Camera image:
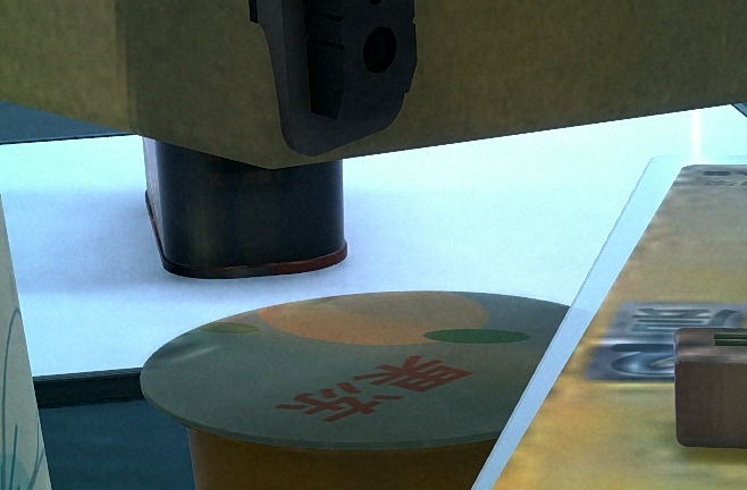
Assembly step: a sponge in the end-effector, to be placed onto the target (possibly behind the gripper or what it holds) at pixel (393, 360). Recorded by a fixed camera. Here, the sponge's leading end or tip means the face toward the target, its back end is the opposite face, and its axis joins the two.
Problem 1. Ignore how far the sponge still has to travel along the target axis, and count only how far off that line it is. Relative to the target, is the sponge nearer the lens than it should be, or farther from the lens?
Nearer
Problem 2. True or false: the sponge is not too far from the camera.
True
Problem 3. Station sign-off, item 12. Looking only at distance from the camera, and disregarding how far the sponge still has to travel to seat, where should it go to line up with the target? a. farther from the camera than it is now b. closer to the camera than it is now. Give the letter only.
a
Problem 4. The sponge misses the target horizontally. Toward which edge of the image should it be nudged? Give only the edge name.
right
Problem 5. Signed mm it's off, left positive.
2 mm
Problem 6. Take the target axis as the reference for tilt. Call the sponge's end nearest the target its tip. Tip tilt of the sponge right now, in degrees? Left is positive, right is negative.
+5.7°
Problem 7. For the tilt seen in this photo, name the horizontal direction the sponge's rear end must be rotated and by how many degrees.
Left, 5.7°
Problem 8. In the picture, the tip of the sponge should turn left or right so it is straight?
right
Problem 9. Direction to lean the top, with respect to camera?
Toward the camera.
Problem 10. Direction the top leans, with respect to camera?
Away from the camera.
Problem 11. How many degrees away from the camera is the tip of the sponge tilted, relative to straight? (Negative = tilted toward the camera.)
-2.6°
